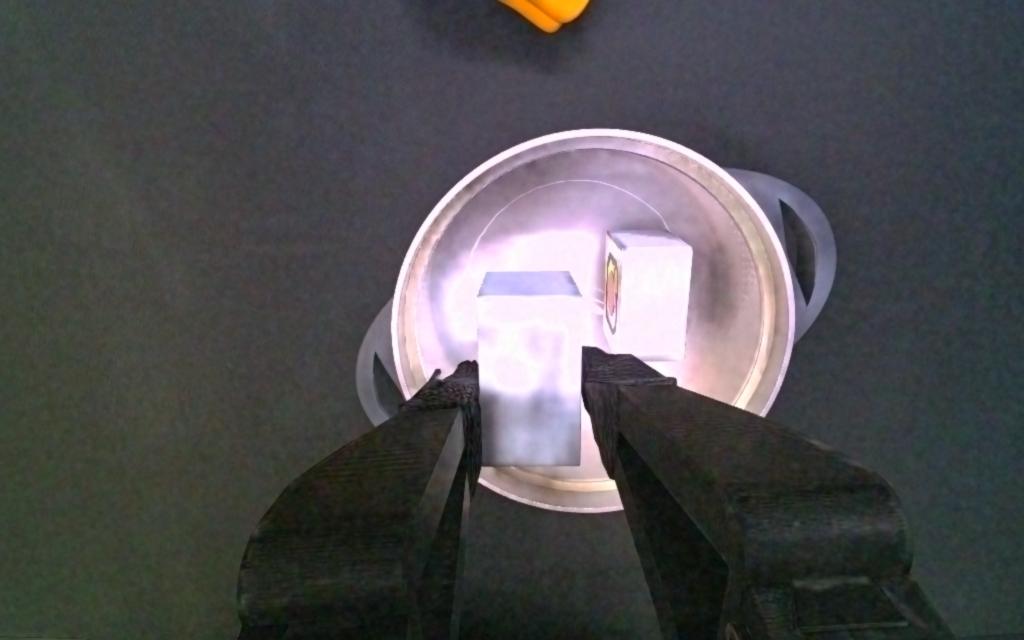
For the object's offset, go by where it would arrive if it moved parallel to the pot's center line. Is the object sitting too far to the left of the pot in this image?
Yes
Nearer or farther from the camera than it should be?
nearer
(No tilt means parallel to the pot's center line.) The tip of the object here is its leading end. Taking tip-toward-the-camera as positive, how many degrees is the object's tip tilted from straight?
-4 degrees
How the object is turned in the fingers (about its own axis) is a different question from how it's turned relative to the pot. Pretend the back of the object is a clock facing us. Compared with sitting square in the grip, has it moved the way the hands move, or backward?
It has moved the way the hands move, 3°.
